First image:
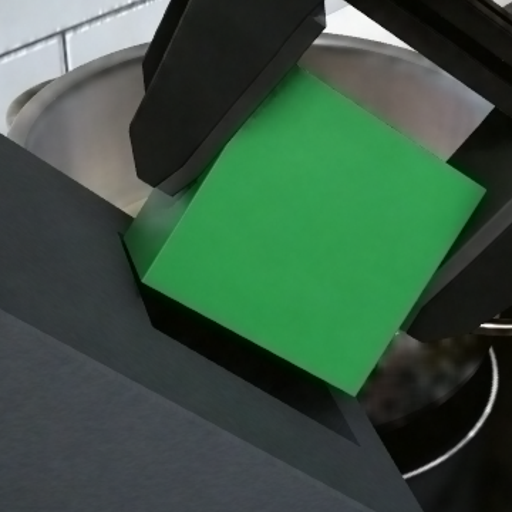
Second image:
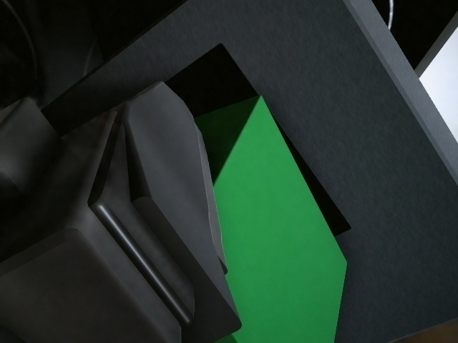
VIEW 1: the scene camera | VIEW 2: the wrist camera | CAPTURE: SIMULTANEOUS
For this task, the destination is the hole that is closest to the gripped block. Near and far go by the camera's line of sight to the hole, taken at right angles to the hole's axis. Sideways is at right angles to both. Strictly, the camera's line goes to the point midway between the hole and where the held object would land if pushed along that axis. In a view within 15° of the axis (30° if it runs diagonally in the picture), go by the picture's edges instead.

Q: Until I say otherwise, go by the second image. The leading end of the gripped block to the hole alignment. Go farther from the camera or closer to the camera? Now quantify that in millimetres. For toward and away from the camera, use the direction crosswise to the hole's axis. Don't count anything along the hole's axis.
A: 0 mm
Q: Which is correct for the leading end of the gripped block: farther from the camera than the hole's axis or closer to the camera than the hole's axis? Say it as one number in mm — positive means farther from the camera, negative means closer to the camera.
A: 0
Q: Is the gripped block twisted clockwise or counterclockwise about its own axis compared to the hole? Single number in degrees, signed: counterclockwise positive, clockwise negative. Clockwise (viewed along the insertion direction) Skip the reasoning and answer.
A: -10
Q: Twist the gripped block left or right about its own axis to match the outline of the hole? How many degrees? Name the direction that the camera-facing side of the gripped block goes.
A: 10 degrees left
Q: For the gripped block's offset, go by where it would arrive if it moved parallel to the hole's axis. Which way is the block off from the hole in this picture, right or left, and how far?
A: Right, 5 mm
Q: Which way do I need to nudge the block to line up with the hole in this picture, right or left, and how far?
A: Left, 5 mm
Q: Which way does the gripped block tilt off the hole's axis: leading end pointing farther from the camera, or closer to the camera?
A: closer
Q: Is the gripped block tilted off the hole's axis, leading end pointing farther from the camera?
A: no
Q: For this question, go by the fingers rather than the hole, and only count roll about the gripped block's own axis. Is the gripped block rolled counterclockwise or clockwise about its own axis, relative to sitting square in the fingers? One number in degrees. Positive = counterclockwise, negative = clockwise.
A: -2
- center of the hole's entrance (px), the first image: [238, 338]
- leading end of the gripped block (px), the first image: [235, 316]
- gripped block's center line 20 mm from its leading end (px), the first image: [304, 207]
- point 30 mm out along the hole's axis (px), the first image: [360, 196]
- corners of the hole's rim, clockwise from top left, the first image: [116, 230], [304, 347], [361, 447], [152, 327]
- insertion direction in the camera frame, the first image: [-0.65, 0.75, 0.14]
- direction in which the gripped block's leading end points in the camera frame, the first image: [-0.54, 0.84, 0.06]
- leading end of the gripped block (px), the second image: [243, 201]
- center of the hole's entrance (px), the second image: [222, 179]
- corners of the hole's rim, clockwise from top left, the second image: [95, 131], [221, 42], [352, 228], [223, 287]
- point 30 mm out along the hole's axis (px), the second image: [175, 275]
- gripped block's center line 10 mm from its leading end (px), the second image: [227, 236]
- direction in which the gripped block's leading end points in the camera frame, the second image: [0.28, -0.57, 0.77]
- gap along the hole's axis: 4 mm
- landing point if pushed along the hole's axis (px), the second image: [246, 191]
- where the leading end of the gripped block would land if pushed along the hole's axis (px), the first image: [220, 333]
